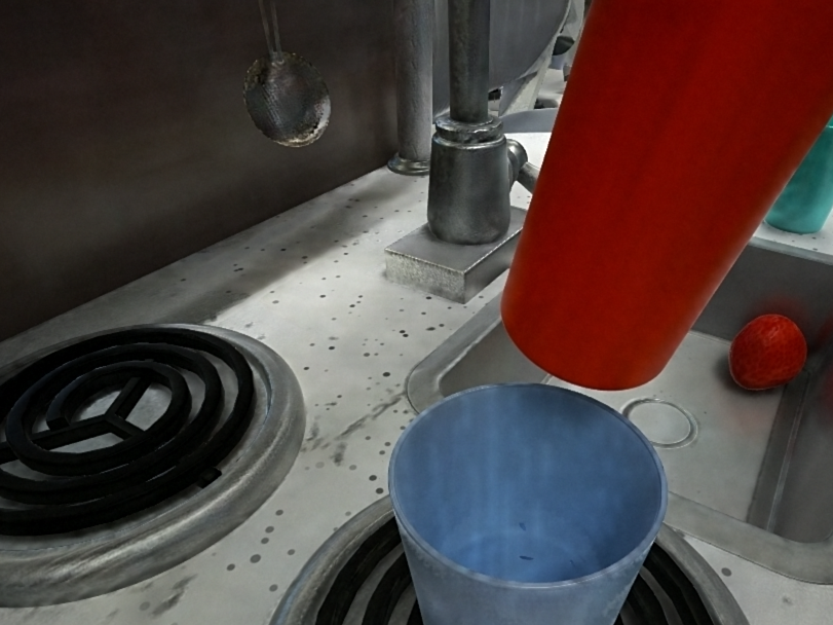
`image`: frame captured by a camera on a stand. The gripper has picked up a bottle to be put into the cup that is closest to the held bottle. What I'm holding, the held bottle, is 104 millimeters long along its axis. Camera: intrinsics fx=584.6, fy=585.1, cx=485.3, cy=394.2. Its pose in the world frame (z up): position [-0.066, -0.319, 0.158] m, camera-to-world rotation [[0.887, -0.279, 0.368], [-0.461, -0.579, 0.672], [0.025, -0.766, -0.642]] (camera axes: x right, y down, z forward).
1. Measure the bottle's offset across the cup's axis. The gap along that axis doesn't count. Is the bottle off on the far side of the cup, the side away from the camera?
Yes
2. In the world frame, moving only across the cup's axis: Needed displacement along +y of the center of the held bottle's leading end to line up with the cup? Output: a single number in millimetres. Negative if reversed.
-15.2
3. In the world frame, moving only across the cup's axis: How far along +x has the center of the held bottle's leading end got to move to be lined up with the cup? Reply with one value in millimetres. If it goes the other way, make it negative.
-20.2
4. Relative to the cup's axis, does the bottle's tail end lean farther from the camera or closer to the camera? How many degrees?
Closer, 7°
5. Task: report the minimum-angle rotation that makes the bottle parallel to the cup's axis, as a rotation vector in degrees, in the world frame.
[-13, -6, 0]
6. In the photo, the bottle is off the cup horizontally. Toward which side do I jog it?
The left side
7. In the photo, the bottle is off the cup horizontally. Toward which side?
The right side
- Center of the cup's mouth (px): (526, 466)
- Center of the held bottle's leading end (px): (583, 328)
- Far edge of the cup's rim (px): (540, 385)
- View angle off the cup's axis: 43°
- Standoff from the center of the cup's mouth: 14.2 mm
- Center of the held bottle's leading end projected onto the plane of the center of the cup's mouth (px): (574, 386)
